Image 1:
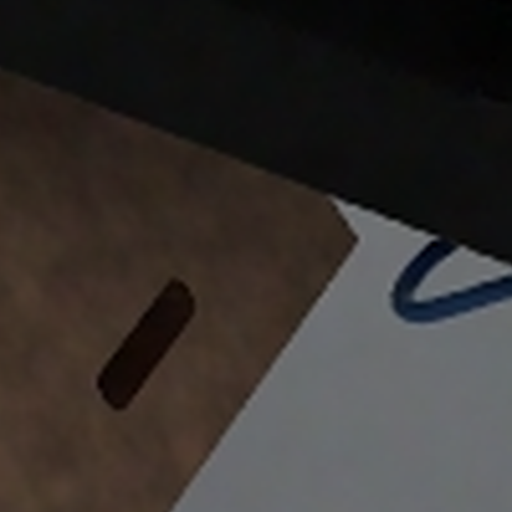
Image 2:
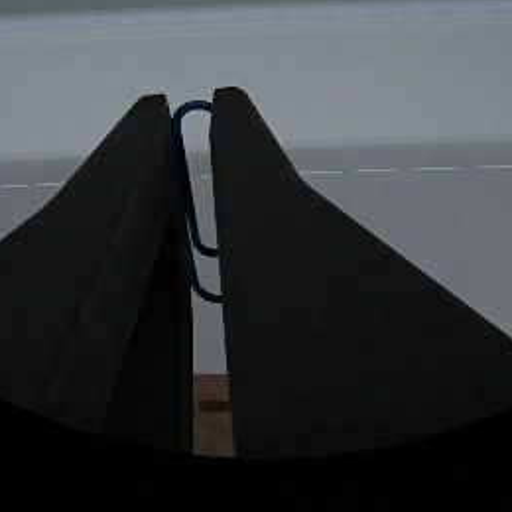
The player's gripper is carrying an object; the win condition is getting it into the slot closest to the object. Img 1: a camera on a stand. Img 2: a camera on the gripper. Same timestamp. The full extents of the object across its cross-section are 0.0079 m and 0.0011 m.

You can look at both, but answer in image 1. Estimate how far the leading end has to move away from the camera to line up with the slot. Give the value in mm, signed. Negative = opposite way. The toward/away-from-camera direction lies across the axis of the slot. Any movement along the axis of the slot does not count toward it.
-0.6
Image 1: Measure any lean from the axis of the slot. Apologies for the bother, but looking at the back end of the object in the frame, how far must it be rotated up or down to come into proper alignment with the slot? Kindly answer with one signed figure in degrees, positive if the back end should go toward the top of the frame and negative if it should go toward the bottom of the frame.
-4°
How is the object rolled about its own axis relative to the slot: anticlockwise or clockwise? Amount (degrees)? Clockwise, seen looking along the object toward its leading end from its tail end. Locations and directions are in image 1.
0 degrees
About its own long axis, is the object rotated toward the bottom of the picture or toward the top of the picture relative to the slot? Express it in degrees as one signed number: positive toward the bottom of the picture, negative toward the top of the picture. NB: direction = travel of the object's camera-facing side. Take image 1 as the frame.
0
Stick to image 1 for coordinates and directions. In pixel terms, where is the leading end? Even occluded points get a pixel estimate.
[398, 286]
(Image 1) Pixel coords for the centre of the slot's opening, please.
[147, 343]
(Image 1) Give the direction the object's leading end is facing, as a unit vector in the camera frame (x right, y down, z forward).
[-0.73, 0.21, 0.65]
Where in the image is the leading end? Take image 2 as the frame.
[223, 302]
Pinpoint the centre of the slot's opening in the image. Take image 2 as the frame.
[232, 406]
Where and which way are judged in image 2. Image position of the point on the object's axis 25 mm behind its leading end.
[194, 124]
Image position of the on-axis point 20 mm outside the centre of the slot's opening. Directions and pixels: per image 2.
[226, 281]
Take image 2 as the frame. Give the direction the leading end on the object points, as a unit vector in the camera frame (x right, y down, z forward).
[0.11, 0.81, 0.58]
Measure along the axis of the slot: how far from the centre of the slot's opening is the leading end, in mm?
16.6 mm
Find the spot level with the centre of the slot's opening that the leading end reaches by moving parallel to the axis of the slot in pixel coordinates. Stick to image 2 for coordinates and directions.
[228, 404]
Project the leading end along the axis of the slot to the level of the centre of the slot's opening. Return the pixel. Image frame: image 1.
[155, 342]
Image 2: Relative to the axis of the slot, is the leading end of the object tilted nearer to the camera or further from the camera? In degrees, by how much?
Further, 1 degree
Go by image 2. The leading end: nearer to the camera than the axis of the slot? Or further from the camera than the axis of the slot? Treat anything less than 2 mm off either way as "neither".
neither
